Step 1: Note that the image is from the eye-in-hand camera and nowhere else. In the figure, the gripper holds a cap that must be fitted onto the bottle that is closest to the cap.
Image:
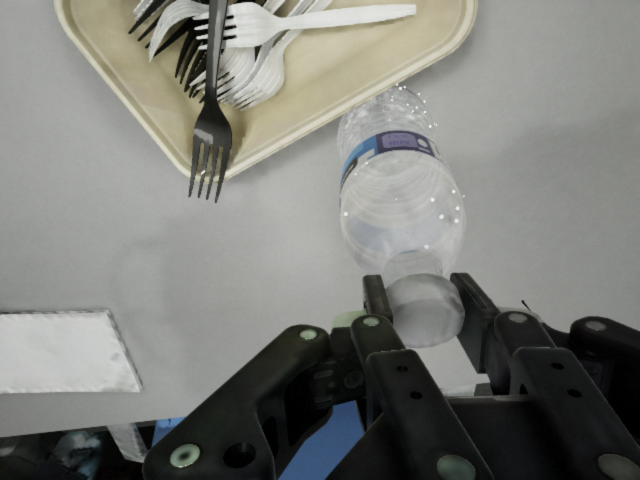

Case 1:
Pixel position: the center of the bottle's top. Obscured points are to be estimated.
(415, 288)
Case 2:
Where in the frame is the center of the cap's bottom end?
(418, 299)
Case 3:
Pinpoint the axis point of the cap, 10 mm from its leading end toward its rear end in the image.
(423, 320)
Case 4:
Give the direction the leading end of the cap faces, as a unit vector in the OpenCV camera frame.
[0.00, -0.65, 0.76]
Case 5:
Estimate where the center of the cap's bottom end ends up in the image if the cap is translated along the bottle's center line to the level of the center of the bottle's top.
(415, 284)
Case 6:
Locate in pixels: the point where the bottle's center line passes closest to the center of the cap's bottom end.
(418, 303)
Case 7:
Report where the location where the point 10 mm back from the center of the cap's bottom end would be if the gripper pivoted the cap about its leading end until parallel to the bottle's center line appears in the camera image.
(422, 318)
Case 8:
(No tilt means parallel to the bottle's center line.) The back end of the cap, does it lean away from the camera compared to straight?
Yes
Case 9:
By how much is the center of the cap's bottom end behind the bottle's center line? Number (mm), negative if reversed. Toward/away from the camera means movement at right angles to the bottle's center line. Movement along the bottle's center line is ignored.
-2.0
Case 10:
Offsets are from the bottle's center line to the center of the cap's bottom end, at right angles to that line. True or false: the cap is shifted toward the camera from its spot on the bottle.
True
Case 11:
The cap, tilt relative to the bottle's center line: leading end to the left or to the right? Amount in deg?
Left, 1°
